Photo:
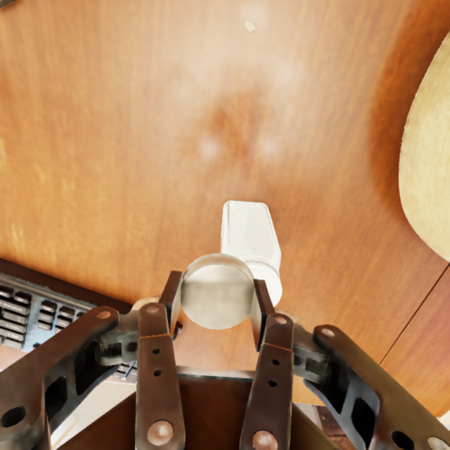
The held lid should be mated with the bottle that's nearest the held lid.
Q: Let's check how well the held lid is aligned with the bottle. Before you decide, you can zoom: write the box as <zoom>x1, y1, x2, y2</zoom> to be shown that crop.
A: <zoom>120, 180, 330, 390</zoom>
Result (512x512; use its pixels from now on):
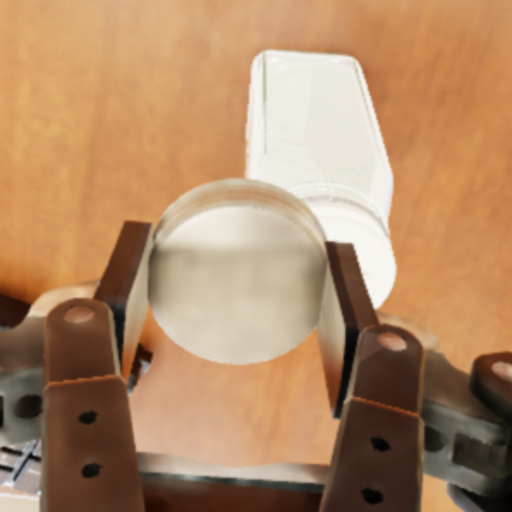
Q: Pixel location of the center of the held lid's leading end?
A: [239, 261]
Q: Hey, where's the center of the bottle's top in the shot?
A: [322, 276]
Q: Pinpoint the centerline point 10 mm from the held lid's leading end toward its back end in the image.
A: [238, 282]
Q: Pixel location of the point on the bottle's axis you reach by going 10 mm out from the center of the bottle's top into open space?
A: [325, 303]
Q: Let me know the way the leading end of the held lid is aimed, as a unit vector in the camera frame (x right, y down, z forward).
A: [0.00, -0.28, 0.96]
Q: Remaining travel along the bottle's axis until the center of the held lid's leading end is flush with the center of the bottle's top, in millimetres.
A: 11 mm
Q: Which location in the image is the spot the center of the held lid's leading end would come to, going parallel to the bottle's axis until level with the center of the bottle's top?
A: [240, 233]
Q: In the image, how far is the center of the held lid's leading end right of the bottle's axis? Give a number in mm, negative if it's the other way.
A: -21
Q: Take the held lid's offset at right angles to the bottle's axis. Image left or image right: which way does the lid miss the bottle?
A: Image left
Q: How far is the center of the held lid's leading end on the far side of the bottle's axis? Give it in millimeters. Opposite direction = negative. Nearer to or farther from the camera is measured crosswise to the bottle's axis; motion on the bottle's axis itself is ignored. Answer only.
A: -16
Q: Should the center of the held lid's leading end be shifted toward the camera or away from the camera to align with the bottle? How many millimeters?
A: Away, 16 mm
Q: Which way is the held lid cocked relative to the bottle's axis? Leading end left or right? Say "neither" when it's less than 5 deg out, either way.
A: neither
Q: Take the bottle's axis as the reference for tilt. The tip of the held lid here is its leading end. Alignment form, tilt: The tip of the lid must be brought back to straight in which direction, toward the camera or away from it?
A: The tip must be brought back 12° toward the camera.
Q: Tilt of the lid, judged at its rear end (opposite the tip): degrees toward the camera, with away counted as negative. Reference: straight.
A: 12°
